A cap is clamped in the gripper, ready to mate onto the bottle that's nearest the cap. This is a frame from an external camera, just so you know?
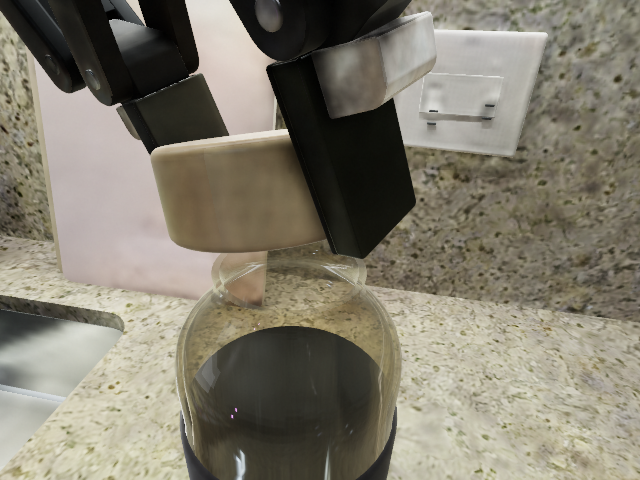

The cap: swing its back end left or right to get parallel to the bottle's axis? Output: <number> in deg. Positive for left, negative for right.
-7
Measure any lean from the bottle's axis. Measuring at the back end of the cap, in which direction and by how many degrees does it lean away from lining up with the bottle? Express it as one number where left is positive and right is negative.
+7°
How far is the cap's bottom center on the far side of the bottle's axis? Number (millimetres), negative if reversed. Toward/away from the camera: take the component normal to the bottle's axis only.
-1.2
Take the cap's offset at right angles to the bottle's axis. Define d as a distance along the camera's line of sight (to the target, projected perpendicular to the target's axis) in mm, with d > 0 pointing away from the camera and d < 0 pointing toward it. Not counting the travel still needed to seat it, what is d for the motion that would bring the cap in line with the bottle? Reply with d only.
1.2
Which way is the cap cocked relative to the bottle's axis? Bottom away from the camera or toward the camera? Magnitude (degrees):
12° toward
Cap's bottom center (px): [276, 221]
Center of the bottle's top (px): [290, 265]
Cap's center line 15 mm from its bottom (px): [266, 160]
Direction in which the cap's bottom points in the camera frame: [0.11, 0.95, 0.30]
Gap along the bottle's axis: 13.8 mm
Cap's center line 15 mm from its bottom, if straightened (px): [274, 163]
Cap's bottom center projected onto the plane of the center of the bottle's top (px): [277, 268]
